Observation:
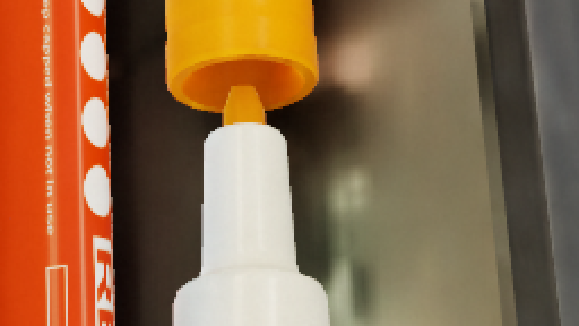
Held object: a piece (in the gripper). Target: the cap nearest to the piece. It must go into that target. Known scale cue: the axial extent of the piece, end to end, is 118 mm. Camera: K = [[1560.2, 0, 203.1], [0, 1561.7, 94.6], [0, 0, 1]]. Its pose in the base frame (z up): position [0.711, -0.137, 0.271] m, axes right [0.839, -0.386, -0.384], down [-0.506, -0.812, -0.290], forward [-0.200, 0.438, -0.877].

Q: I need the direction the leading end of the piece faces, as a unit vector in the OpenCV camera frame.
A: [-0.02, -0.90, 0.44]
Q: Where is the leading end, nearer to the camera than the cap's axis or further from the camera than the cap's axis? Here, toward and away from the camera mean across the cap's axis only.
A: nearer
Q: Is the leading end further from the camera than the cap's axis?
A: no
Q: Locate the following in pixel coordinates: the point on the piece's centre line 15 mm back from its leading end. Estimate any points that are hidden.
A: [247, 208]
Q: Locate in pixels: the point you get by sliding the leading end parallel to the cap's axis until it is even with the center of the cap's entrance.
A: [242, 73]
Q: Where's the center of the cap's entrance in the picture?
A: [243, 85]
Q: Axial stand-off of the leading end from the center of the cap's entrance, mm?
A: 1.8 mm
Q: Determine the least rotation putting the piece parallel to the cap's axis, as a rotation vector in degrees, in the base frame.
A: [3, -1, -1]
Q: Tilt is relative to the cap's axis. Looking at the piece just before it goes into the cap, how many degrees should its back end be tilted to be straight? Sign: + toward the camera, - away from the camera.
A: -3°
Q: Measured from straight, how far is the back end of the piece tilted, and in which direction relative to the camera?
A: 3°, toward the camera
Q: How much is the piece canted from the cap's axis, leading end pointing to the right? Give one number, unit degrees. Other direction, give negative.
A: 1
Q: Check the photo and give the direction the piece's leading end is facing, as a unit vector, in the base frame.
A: [0.35, 0.93, -0.12]
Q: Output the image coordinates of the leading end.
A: [243, 87]
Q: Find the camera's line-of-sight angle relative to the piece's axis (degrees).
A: 64°
